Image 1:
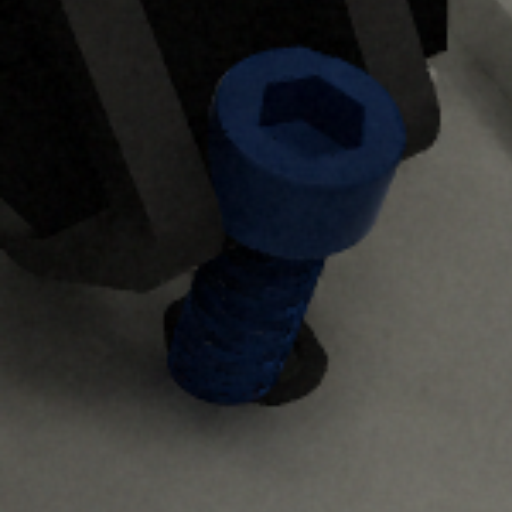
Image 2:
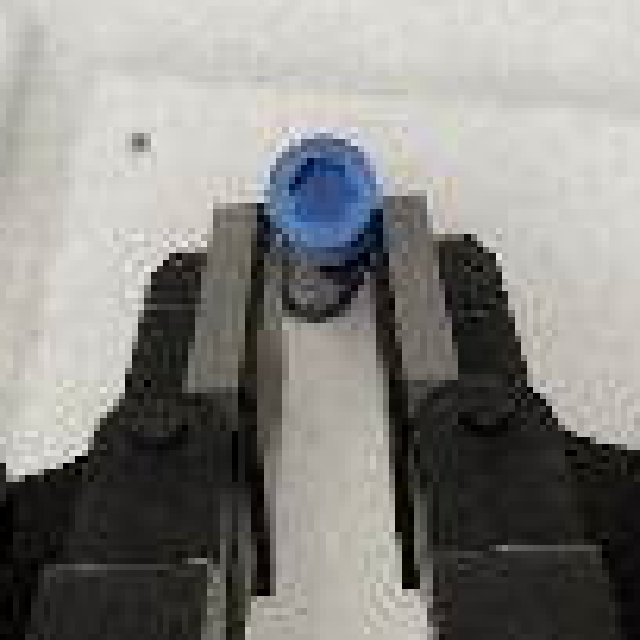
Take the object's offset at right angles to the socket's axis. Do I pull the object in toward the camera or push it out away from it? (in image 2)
Push it out away from the camera, 2.9 mm.
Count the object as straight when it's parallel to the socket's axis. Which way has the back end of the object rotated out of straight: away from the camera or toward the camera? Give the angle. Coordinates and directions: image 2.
Toward the camera, 8°
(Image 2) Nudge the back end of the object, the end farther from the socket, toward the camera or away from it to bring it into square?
Away from it
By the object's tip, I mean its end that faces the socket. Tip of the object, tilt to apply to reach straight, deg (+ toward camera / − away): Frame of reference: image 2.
8°
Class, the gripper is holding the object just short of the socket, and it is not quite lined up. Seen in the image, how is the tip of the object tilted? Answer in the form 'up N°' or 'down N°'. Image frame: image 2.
down 9°
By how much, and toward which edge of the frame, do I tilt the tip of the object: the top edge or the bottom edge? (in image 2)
9° toward the top edge
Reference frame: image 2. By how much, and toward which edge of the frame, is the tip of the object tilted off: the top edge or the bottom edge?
9° toward the bottom edge
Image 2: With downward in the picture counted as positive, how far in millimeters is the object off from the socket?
-3.6 mm
